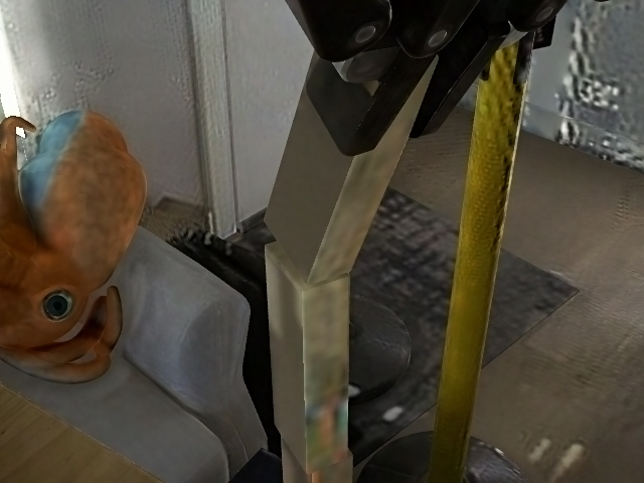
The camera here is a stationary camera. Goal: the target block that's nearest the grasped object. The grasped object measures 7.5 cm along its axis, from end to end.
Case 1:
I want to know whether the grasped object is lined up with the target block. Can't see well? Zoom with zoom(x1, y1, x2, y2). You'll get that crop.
zoom(90, 0, 490, 400)
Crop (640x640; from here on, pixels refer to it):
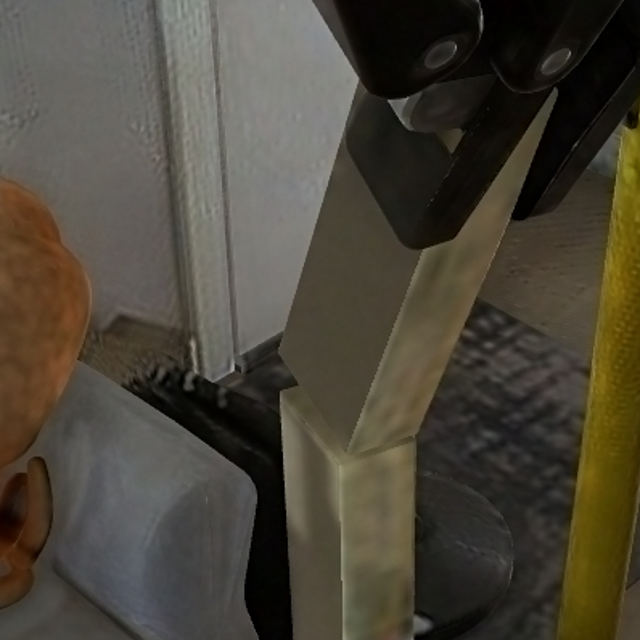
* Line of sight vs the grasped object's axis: 43°
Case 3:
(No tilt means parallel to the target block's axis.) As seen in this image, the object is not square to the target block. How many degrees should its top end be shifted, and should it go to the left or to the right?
15 degrees, to the left
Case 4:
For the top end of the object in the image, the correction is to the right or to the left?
left
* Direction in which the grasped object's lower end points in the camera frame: [-0.25, 0.64, 0.72]
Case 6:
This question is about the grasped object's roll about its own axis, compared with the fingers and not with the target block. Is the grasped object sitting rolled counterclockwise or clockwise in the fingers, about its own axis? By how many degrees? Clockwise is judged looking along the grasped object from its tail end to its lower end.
1° clockwise
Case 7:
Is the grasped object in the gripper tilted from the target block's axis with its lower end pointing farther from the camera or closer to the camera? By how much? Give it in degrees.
13° farther
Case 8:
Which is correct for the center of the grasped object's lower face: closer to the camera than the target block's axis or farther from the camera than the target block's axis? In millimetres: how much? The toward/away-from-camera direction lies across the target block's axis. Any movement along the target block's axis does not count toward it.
0.1 mm farther
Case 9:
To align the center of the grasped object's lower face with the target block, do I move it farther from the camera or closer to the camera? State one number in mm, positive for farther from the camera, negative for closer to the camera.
-0.1
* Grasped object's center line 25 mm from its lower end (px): (384, 294)
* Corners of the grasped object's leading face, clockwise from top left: (275, 352), (346, 332), (418, 434), (347, 458)
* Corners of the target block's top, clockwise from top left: (277, 389), (351, 366), (418, 440), (340, 466)
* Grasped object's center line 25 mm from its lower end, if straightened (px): (344, 270)
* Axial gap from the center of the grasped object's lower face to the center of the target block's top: 4.6 mm
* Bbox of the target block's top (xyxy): [277, 366, 418, 466]
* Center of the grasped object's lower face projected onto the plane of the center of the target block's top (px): (347, 413)
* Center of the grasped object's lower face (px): (346, 393)
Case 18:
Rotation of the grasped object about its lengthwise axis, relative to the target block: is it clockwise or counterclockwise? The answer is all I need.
Counterclockwise
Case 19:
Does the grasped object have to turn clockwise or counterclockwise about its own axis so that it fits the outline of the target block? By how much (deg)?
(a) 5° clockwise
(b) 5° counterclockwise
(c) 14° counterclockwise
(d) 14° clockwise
a
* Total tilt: 19°
